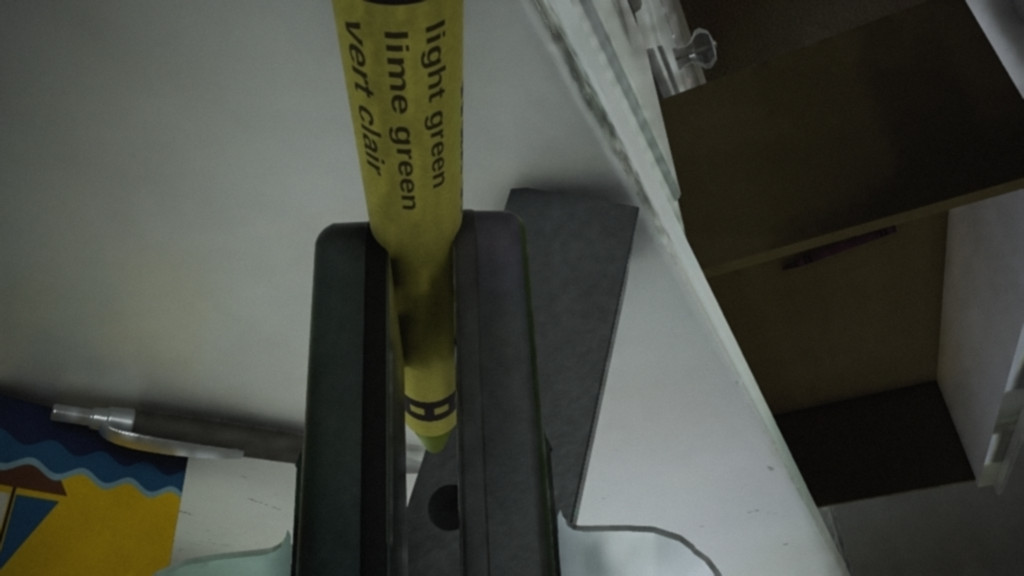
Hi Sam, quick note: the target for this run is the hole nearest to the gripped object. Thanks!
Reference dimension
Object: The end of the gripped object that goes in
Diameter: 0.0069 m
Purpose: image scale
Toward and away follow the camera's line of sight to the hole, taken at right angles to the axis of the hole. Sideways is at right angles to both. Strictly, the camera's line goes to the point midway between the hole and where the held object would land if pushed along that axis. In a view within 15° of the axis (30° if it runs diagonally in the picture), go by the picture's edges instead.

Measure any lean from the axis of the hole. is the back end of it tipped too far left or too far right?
right

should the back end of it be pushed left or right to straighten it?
left

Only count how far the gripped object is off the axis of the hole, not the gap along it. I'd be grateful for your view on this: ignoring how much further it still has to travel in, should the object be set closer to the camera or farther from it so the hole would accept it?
closer

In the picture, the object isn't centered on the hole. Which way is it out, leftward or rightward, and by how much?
Rightward, 2 mm

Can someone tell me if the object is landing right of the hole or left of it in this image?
It's landing right of it.

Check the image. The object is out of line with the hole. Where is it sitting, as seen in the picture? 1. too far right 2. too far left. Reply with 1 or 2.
1
